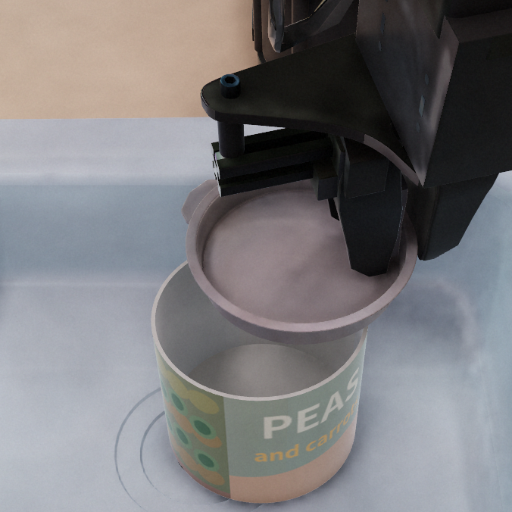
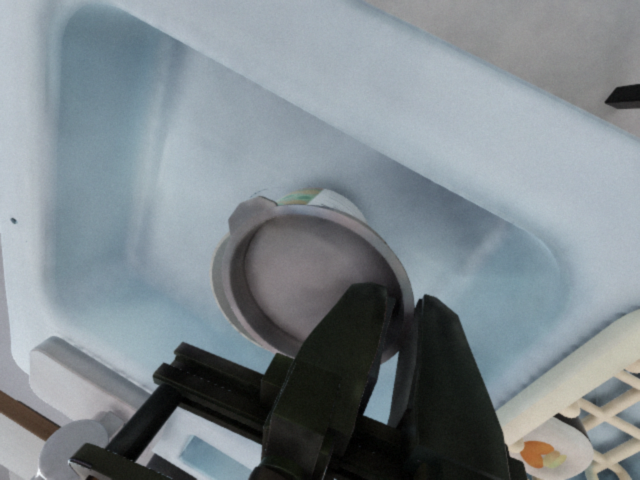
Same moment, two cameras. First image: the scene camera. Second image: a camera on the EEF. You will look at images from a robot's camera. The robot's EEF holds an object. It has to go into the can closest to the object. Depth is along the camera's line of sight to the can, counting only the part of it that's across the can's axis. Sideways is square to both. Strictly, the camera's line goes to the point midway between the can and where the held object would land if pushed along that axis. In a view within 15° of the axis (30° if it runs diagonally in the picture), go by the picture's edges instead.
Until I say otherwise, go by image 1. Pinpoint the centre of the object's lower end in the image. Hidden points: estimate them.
x=299, y=263
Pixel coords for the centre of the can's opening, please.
x=259, y=313
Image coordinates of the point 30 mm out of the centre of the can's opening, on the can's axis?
x=258, y=237
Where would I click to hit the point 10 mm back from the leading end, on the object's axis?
x=300, y=240
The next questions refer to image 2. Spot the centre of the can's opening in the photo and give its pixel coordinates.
x=279, y=294
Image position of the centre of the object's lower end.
x=319, y=283
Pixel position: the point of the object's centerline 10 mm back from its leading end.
x=310, y=299
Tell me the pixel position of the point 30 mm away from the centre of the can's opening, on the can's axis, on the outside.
x=241, y=345
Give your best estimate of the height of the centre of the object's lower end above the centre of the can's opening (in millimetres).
3.6
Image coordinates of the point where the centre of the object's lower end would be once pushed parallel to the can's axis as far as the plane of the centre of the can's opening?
x=322, y=278
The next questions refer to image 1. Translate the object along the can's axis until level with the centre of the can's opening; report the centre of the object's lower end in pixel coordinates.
x=299, y=272
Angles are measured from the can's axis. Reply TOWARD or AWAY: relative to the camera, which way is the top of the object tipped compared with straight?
TOWARD
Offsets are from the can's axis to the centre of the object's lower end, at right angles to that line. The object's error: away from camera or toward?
Away from the camera.
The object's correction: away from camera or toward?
Toward the camera.
